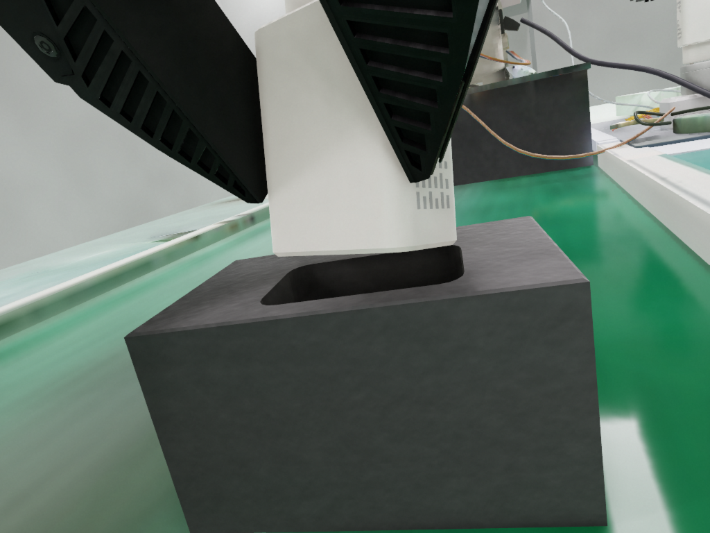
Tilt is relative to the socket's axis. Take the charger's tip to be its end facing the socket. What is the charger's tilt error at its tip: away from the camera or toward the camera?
The tip is off by 10.5° toward the camera.

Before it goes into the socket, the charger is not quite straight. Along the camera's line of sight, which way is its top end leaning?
Away from the camera

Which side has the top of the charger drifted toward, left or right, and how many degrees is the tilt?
Right, 6.8°
